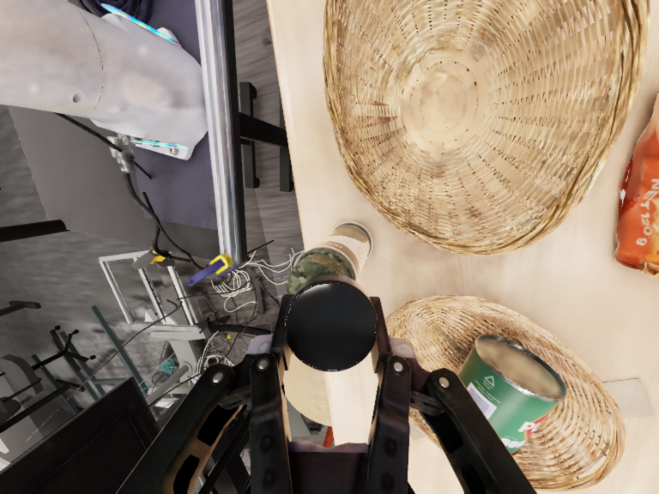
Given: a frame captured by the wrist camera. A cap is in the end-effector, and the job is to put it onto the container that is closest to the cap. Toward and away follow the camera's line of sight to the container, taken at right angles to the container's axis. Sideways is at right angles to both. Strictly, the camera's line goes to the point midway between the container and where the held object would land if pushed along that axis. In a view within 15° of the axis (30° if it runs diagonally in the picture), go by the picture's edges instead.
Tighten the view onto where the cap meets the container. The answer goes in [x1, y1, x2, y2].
[260, 240, 430, 410]
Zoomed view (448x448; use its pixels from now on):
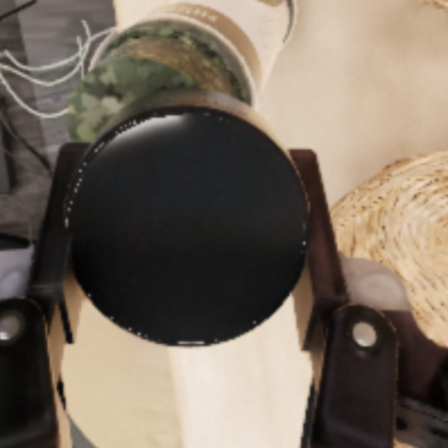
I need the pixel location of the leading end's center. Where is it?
[188, 193]
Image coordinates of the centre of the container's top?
[142, 135]
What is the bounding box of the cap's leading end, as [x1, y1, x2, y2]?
[81, 87, 296, 297]
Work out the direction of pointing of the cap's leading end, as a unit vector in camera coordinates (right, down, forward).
[0.03, -0.07, 1.00]
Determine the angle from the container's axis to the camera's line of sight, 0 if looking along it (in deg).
35
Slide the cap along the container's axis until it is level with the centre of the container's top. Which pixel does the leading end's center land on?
[198, 172]
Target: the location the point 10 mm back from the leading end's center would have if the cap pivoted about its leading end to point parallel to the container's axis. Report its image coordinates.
[174, 219]
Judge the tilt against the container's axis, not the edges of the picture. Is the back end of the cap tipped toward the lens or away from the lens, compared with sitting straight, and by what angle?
Toward the lens, 19°
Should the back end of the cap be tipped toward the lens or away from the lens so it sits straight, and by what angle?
Away from the lens, 19°
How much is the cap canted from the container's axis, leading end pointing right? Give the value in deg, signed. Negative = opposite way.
-7
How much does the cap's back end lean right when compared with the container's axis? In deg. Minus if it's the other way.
7
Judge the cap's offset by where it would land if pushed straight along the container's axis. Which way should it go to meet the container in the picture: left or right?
Left
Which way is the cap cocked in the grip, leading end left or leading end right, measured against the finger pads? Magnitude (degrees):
1° right
